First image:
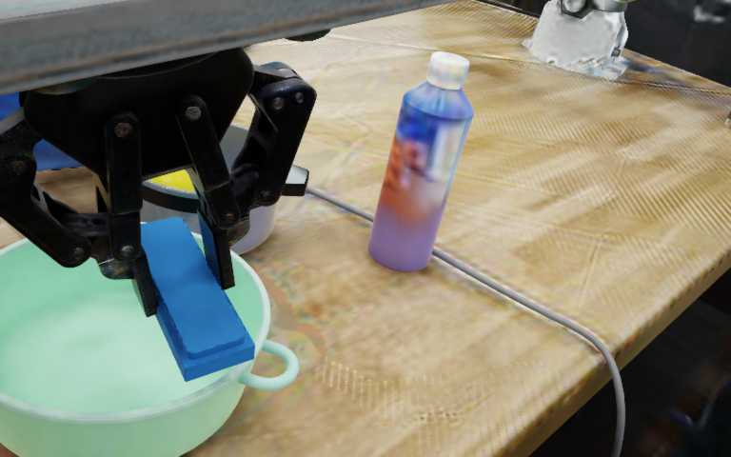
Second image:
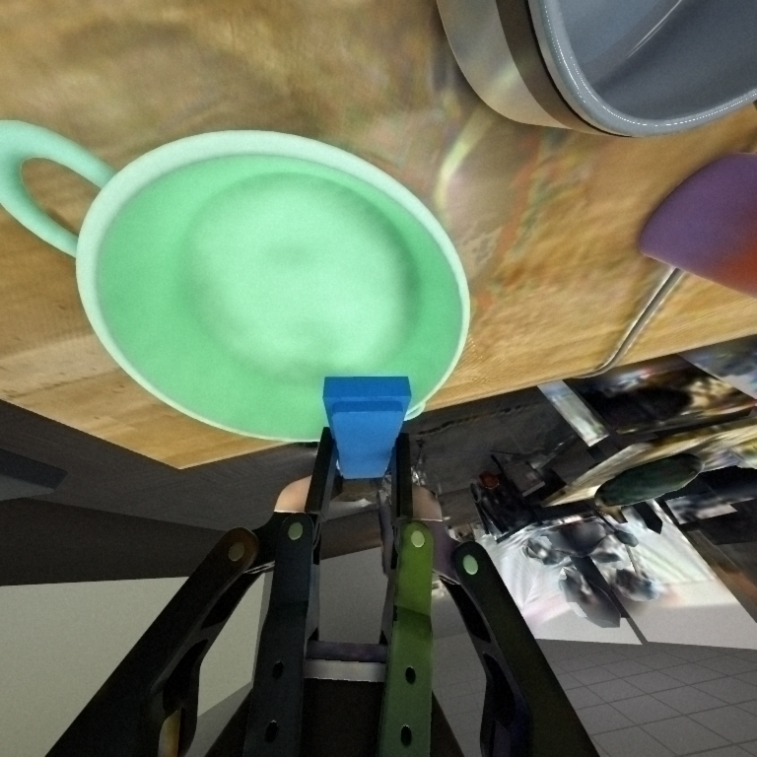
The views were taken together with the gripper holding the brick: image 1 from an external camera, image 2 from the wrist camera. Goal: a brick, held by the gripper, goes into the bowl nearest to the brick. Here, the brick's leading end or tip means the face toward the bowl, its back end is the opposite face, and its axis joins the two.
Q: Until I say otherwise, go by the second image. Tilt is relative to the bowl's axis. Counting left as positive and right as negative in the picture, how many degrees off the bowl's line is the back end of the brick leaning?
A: 6°
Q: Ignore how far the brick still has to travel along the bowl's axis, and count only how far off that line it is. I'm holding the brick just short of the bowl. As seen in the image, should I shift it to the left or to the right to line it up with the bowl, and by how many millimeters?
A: To the left, 23.1 mm
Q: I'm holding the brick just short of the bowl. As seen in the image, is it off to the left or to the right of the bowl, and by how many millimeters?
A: To the right, 23.1 mm
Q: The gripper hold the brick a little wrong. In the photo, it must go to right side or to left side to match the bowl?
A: Left side
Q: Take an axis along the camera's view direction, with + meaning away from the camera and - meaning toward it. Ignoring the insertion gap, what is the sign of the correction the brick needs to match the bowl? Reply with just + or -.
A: -
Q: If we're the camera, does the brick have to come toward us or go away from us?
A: toward us
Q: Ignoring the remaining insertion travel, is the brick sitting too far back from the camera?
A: Yes.
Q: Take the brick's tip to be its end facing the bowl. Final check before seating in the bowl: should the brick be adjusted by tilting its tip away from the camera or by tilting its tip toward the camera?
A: It should be adjusted by tilting its tip 5° away from the camera.
